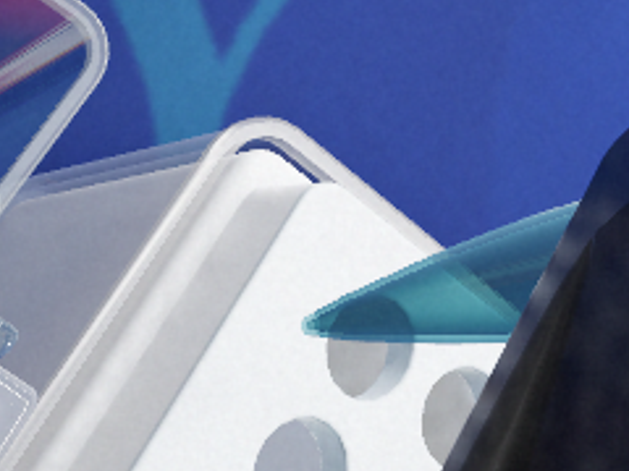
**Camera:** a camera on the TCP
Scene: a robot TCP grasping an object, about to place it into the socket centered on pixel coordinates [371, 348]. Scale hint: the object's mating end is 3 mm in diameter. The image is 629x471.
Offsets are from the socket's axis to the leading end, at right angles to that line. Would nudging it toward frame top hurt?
Yes
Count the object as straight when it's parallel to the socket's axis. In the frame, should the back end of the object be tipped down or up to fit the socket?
down
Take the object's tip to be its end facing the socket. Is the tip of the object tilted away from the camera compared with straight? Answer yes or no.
yes
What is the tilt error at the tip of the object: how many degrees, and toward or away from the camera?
13.0° away from the camera
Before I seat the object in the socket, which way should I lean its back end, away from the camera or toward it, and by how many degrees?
Away from the camera, by 13.0 degrees.
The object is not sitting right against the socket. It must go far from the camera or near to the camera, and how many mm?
Far from the camera, by 9 mm.
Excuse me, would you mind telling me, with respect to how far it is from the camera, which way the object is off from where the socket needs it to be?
Too near the camera
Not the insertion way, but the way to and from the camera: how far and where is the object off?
9 mm too close to the camera
